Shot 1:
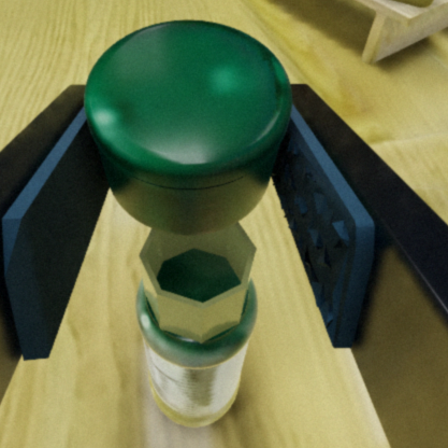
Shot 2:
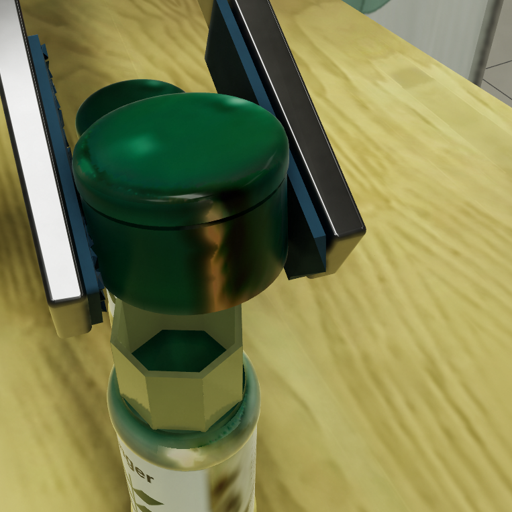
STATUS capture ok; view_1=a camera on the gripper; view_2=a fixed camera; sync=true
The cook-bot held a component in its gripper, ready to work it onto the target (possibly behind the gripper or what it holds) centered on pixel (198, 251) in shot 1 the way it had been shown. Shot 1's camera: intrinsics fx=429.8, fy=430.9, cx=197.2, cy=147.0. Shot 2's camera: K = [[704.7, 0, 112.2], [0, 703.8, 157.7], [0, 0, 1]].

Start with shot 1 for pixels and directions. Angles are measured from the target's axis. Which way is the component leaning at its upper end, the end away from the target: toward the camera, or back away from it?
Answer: Toward the camera
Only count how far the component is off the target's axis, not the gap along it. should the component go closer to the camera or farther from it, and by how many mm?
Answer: closer to the camera, 5.3 mm
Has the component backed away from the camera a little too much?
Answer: Yes
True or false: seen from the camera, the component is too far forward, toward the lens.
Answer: False
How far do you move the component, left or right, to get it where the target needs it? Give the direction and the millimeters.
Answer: 2.4 mm right
